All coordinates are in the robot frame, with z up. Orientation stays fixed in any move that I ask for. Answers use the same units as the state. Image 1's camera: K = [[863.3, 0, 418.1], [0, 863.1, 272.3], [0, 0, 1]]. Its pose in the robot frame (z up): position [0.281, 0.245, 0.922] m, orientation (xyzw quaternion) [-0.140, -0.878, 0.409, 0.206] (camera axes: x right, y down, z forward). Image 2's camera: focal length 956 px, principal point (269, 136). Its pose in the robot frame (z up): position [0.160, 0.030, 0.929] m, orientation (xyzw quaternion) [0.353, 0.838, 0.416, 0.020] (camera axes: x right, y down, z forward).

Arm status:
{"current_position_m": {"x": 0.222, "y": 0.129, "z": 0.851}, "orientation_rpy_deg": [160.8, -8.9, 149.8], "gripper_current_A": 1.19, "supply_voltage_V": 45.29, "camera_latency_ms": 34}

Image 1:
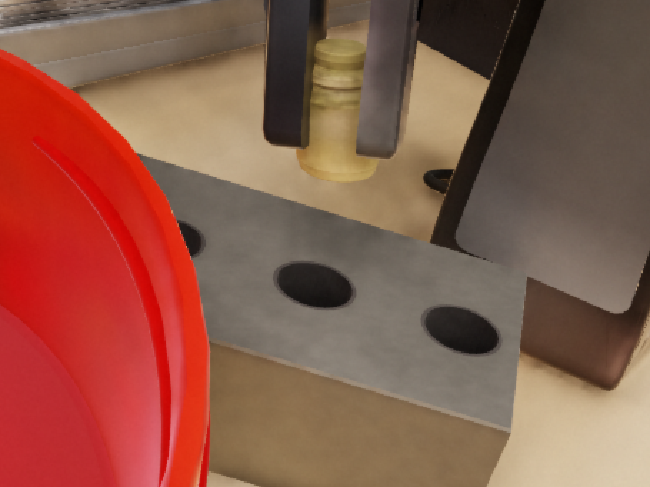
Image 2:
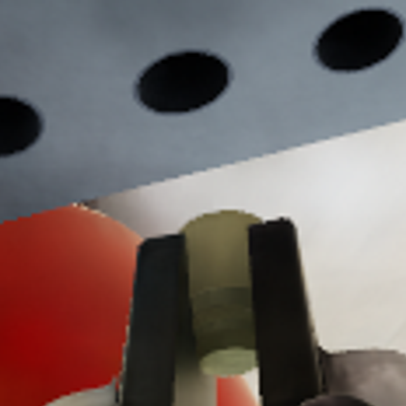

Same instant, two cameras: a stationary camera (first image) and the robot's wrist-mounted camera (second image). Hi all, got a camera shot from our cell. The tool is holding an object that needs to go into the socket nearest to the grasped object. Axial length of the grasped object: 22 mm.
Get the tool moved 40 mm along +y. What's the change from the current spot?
{"x": 0.000, "y": 0.040, "z": 0.000}
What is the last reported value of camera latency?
34 ms
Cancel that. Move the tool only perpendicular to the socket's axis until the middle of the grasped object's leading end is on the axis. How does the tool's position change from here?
{"x": -0.002, "y": -0.002, "z": 0.000}
